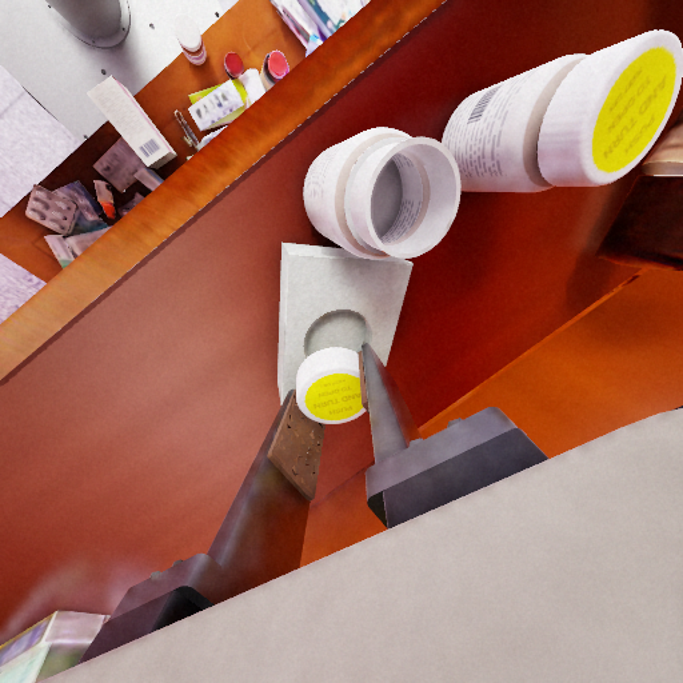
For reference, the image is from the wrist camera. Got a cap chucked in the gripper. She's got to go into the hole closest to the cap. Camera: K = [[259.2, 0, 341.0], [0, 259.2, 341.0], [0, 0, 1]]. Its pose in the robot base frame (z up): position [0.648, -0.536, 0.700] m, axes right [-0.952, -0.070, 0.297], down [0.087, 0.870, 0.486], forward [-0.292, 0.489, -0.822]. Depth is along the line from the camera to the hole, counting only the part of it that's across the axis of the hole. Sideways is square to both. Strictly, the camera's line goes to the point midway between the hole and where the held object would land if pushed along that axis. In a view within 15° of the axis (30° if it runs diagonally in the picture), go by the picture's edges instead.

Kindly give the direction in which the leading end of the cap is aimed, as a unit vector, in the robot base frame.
[-0.17, -0.04, -0.99]

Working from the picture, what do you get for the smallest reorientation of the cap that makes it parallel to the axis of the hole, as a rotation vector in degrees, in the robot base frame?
[2, -10, 0]

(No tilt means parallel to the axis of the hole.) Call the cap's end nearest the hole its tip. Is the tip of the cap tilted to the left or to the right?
The tip is tilted to the right.

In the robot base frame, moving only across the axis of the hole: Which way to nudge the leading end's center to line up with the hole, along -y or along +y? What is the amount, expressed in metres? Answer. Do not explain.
0.010 m -y

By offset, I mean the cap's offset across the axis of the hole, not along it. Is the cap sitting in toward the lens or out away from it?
out

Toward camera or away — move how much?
6 mm toward the camera.

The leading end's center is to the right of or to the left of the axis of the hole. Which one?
Left

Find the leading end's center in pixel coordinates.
(333, 377)

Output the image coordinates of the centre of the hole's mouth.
(339, 342)

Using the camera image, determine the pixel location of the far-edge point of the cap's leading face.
(346, 401)

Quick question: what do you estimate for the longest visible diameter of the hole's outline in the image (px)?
72

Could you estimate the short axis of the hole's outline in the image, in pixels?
59

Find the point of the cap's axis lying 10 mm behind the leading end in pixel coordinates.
(335, 391)

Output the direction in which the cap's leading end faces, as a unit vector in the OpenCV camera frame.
[-0.13, -0.53, 0.84]

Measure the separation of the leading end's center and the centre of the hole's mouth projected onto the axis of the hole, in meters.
0.017

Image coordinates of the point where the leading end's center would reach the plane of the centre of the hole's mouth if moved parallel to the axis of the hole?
(325, 359)

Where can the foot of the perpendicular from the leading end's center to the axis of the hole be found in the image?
(349, 359)
